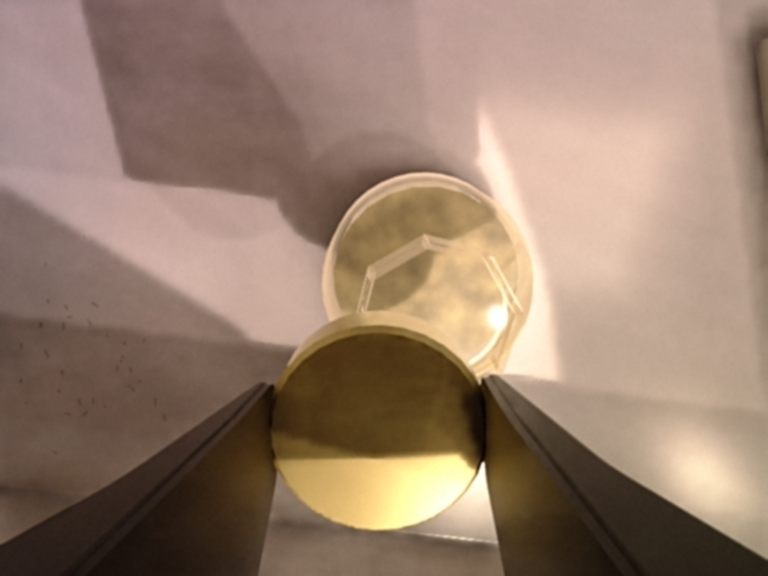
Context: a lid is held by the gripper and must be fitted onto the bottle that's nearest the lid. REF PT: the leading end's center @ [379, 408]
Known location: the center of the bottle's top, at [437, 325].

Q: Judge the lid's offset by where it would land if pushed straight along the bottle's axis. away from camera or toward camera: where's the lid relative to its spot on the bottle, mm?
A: away from camera, 13.6 mm
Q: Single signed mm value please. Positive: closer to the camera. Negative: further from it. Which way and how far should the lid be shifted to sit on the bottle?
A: 13.6
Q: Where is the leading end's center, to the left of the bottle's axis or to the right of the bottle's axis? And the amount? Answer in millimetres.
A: Left, 11.9 mm
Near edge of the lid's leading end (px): [369, 310]
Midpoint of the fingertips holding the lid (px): [372, 394]
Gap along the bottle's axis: 4.3 mm
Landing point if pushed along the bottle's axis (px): [379, 397]
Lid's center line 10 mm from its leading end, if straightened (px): [378, 439]
